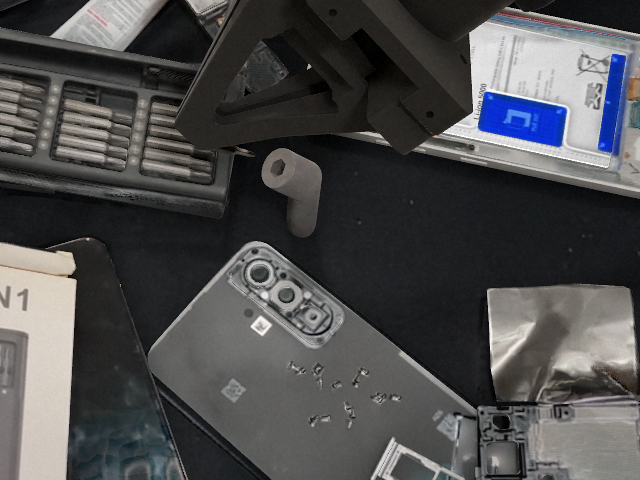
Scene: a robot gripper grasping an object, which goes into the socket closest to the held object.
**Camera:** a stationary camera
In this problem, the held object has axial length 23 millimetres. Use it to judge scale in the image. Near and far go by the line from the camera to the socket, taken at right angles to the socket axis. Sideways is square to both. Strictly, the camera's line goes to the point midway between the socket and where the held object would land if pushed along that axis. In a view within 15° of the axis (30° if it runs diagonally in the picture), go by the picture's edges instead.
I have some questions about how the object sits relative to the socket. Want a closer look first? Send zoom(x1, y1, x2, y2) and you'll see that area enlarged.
zoom(190, 110, 320, 240)
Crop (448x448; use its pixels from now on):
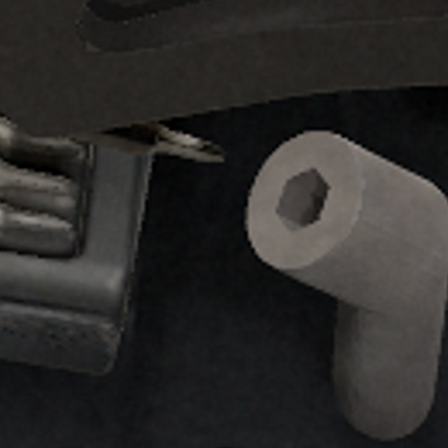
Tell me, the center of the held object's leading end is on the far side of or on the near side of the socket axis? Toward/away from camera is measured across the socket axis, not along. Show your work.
Leading end at (222, 156), socket at (302, 200)
Gap along the axis ≈ 18.0 mm
Pushed straight in, it lands at (327, 208)
Its miss has a component of 25.6 px to the near side
Scale that way ≈ 6.49 px/mm
Offset = 25.6 / 6.49 = 3.9 mm
Final answer: Near side
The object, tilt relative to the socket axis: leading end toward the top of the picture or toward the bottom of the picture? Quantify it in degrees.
Up, 10°
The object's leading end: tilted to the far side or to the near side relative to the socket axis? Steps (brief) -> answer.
Leading end at (222, 156)
10 mm back along its center line: (143, 134)
If it were straight, that would be at (162, 126)
The difference has a component of 16.1 px to the far side
At about 6.53 px/mm, that's 16.1 / 6.53 = 2.5 mm
Its rear end leans asin(2.5 / 10) = 14° that way, so its leading end points to the near side
Final answer: Near side
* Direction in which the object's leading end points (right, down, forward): [0.81, 0.19, 0.55]
